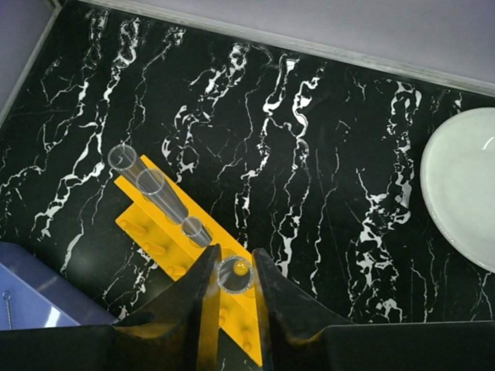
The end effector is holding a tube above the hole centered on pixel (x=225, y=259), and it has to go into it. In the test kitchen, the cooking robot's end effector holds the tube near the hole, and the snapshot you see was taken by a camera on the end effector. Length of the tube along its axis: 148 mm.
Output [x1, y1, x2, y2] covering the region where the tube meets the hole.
[180, 230, 280, 330]
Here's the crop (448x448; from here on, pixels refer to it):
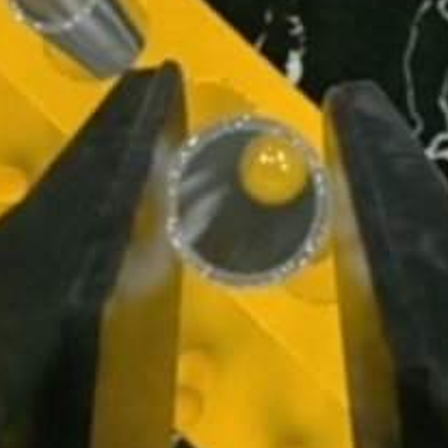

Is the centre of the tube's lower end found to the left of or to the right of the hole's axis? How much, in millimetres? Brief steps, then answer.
Lower end at (274, 166), hole at (206, 134)
Gap along the axis ≈ 14.5 mm
Pushed straight in, it lands at (273, 168)
Its miss has a component of 67.2 px right
Scale that way ≈ 4.93 px/mm
Offset = 67.2 / 4.93 = 13.6 mm
Answer: 13.6 mm right

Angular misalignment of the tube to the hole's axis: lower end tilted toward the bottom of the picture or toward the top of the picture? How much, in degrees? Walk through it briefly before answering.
Lower end at (274, 166)
50 mm back along its center line: (269, 173)
If it were straight, that would be at (279, 160)
The difference has a component of 12.5 px toward the bottom of the picture
At about 6.52 px/mm, that's 12.5 / 6.52 = 1.9 mm
Its upper end leans asin(1.9 / 50) = 2° that way, so its lower end points toward the top of the picture
Answer: 2 deg up

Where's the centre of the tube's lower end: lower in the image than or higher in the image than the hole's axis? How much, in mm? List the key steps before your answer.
Lower end at (274, 166), hole at (206, 134)
Gap along the axis ≈ 14.5 mm
Pushed straight in, it lands at (273, 168)
Its miss has a component of 34.1 px toward the bottom of the picture
Scale that way ≈ 5.07 px/mm
Offset = 34.1 / 5.07 = 6.7 mm
Answer: 6.7 mm lower

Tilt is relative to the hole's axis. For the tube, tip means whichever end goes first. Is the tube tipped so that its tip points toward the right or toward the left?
Its tip points toward the right.

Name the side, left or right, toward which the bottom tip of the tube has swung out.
right
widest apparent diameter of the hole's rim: 112 px
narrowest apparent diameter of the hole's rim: 107 px
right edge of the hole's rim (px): (261, 134)
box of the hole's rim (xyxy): [152, 78, 261, 190]
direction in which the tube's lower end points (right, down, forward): [0.00, 0.23, 0.97]
